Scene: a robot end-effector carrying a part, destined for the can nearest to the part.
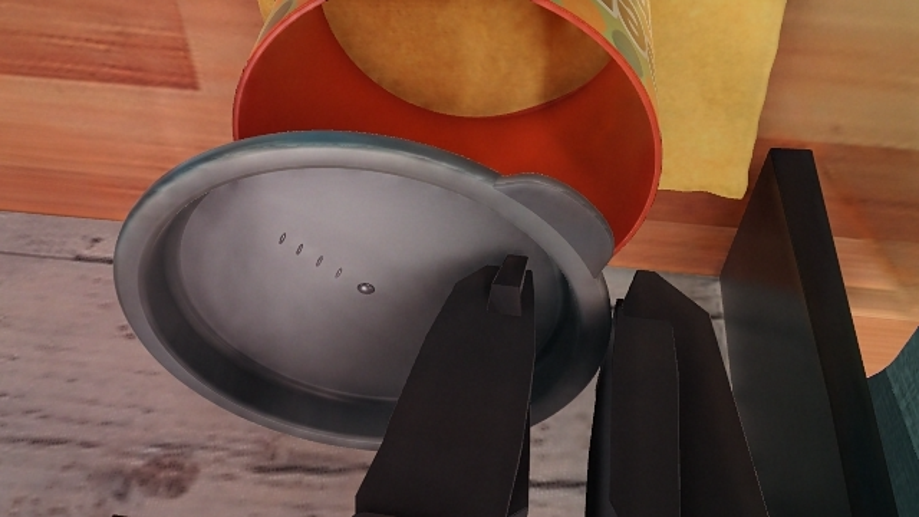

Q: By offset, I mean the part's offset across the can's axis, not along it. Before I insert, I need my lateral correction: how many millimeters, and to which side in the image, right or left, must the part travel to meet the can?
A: 7 mm, right
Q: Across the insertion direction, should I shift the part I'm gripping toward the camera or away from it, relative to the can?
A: I should shift it toward the camera.
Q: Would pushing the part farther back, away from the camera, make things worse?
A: Yes
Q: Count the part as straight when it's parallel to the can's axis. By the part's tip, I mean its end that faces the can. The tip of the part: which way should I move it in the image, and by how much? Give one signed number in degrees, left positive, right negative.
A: -2°
